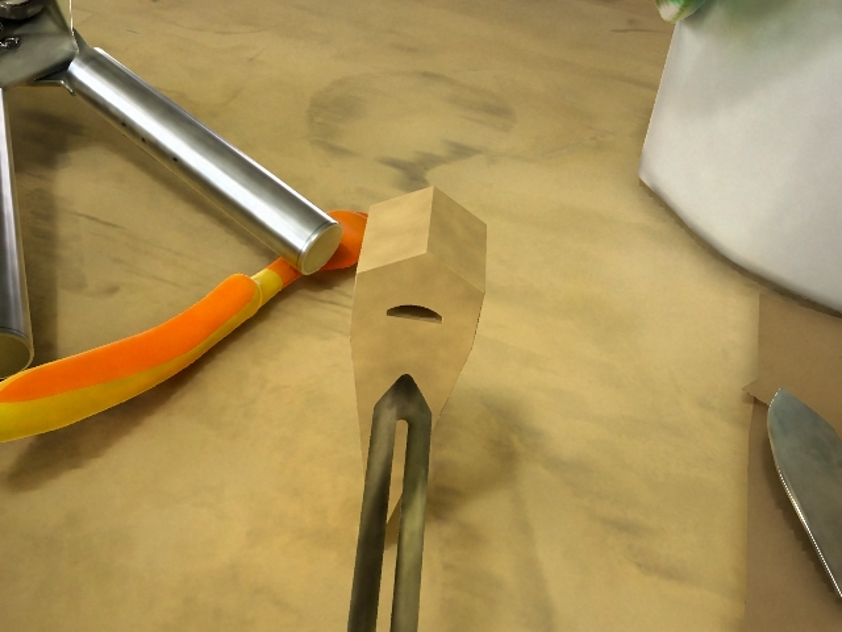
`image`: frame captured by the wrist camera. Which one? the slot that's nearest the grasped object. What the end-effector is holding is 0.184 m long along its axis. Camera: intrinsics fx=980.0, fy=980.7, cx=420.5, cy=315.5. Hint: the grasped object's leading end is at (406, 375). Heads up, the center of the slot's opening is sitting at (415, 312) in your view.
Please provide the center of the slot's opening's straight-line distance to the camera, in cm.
18.0 cm
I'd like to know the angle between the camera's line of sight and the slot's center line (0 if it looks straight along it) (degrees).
36.7
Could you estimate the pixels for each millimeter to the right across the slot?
5.4
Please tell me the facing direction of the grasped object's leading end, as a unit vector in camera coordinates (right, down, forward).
[0.08, -0.75, 0.65]
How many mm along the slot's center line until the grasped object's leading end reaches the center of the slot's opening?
17.5 mm
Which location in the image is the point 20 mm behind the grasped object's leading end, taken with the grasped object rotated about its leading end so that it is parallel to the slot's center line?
(396, 459)
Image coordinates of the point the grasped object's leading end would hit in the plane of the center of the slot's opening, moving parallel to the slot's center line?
(414, 313)
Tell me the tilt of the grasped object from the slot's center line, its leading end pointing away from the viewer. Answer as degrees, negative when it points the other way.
-12.4
